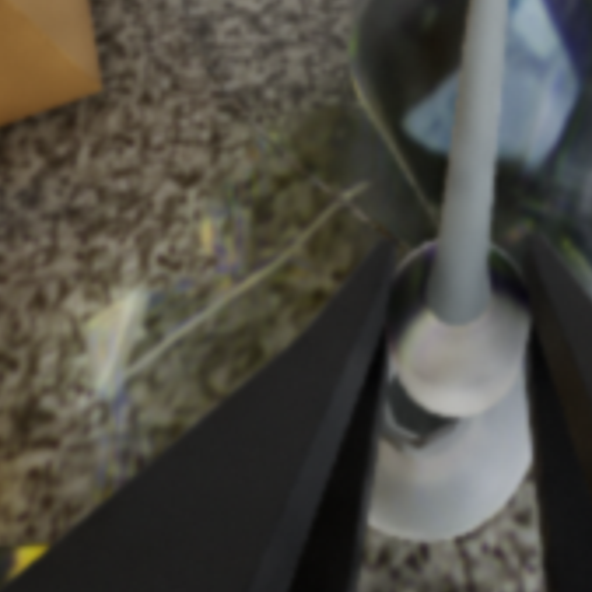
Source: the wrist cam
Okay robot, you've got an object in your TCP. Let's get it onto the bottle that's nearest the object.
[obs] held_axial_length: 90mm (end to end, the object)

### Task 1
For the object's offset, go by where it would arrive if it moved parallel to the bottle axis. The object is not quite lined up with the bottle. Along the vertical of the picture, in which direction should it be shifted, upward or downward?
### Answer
Downward

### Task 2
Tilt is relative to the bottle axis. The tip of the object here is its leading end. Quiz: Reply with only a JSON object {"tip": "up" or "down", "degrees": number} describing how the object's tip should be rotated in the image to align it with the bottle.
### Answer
{"tip": "up", "degrees": 11}

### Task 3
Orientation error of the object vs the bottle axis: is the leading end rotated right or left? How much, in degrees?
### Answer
0°

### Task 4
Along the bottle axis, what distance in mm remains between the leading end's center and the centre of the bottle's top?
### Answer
Unclear from nearly end-on: roughly 8 to 23 mm. A look from the side would help.

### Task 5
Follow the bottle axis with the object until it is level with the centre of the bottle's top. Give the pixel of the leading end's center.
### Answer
(458, 349)

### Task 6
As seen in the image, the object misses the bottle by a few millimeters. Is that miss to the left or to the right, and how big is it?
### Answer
To the right, 7.8 mm

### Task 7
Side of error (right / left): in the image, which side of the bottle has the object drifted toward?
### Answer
Right

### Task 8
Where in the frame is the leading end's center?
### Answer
(457, 342)

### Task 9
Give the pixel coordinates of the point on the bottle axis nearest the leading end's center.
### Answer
(415, 385)

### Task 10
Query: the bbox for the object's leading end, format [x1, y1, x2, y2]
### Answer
[392, 277, 522, 417]

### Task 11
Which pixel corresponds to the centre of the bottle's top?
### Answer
(419, 389)
